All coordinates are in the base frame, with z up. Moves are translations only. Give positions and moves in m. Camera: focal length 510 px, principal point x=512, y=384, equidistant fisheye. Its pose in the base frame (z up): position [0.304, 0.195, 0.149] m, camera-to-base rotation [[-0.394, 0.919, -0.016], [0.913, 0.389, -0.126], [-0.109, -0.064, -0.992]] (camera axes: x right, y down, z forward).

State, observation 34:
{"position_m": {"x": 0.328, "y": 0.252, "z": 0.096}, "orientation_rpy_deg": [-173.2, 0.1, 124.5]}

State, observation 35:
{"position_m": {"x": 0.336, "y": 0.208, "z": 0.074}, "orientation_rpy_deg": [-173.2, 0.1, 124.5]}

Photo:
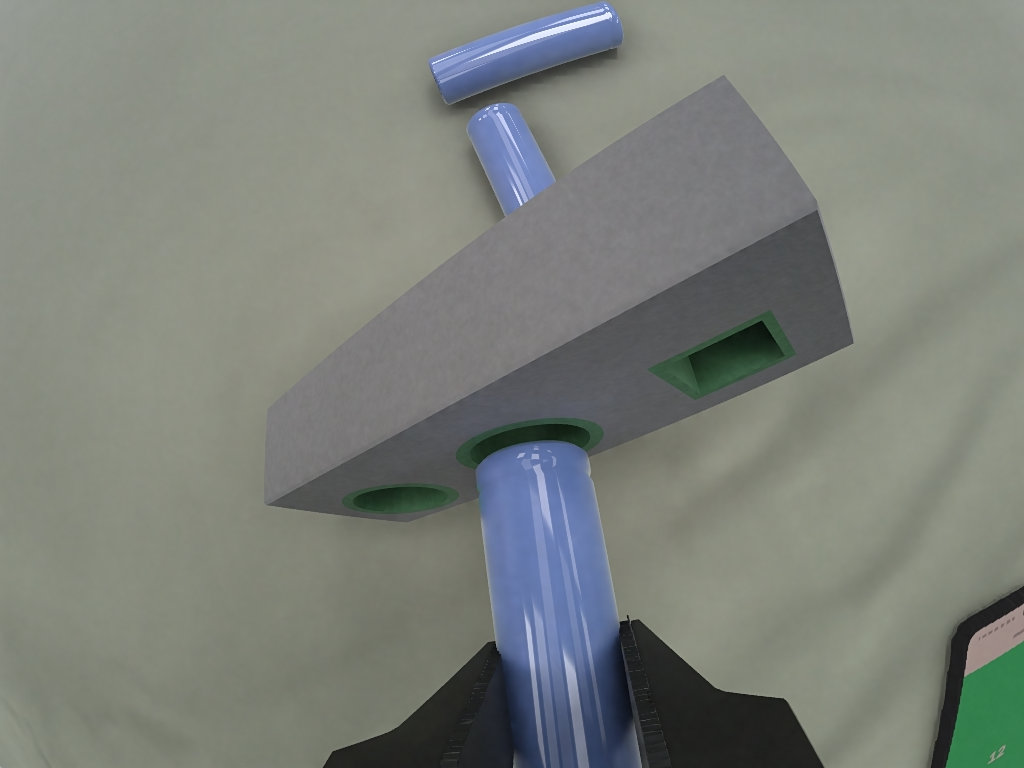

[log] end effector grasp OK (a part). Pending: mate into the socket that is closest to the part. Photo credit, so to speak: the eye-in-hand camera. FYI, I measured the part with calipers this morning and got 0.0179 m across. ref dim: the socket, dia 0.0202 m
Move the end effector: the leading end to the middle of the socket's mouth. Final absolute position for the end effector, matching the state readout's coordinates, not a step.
{"x": 0.334, "y": 0.207, "z": 0.071}

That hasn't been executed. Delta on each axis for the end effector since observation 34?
{"x": 0.008, "y": -0.044, "z": -0.022}

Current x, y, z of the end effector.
{"x": 0.336, "y": 0.208, "z": 0.074}

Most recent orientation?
[-173.2, 0.1, 124.5]
